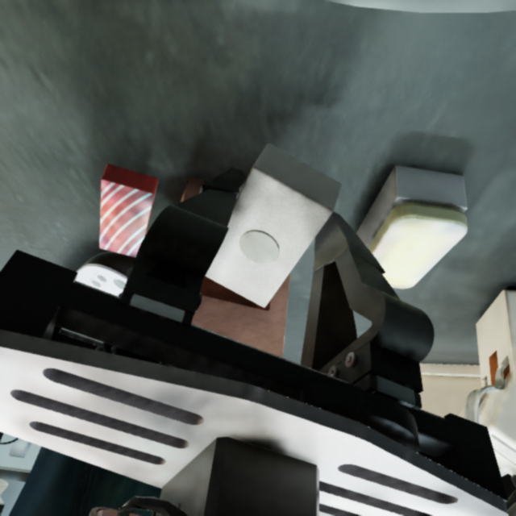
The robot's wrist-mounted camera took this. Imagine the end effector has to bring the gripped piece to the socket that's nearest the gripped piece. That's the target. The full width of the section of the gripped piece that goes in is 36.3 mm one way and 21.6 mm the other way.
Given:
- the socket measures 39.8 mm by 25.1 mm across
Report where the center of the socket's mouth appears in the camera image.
[237, 281]

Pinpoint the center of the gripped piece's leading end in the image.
[240, 278]

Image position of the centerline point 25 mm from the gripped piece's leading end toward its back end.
[257, 247]

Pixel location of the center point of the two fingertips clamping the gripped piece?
[283, 196]

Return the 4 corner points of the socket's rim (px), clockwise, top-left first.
[206, 252], [273, 269], [269, 311], [197, 294]

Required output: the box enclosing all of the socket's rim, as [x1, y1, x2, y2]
[197, 252, 273, 311]

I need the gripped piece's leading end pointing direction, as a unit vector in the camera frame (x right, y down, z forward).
[-0.37, 0.61, 0.70]

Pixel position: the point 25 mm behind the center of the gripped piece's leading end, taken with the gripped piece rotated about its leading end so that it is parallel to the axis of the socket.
[255, 258]

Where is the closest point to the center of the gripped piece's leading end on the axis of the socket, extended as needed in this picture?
[242, 275]

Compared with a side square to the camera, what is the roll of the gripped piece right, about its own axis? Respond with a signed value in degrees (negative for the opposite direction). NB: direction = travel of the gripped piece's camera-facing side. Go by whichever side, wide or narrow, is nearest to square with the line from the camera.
+2

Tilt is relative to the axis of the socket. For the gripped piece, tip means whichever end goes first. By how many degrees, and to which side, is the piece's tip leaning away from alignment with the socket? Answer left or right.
3 degrees, left

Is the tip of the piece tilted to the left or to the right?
The tip is tilted to the left.

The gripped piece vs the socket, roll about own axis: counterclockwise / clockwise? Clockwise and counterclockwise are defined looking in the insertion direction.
Clockwise

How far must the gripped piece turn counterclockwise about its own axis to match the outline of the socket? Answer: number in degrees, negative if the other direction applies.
+18

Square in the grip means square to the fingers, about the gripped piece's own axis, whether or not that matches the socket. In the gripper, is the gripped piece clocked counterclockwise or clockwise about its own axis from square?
Clockwise

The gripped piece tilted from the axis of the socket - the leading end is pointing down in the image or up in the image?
Down

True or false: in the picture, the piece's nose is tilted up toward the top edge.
False

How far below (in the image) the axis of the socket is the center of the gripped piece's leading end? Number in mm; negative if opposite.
+1.7
